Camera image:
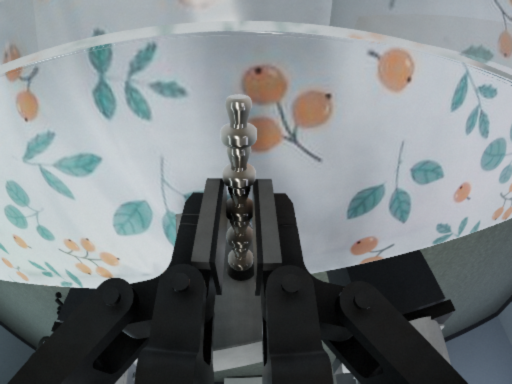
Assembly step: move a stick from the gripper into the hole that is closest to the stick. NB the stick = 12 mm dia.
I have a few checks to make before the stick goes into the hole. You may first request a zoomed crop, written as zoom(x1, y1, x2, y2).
zoom(190, 170, 300, 280)
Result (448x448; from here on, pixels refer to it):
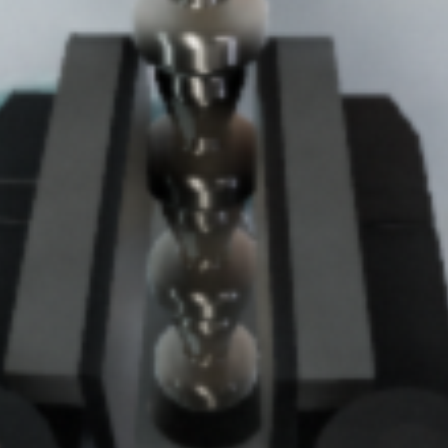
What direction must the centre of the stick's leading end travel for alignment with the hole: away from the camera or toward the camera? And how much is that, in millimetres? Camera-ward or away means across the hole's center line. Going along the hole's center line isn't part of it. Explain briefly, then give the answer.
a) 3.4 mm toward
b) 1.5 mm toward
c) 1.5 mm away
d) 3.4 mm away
Leading end at (207, 377), hole at (208, 402)
Gap along the axis ≈ 3.1 mm
Pushed straight in, it lands at (207, 392)
Its miss has a component of 9.9 px away from the camera
Scale that way ≈ 6.46 px/mm
Offset = 9.9 / 6.46 = 1.5 mm
=> b
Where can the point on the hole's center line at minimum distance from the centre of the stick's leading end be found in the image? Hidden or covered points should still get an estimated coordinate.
(208, 387)
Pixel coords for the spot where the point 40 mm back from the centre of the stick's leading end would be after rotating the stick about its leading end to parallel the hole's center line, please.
(201, 107)
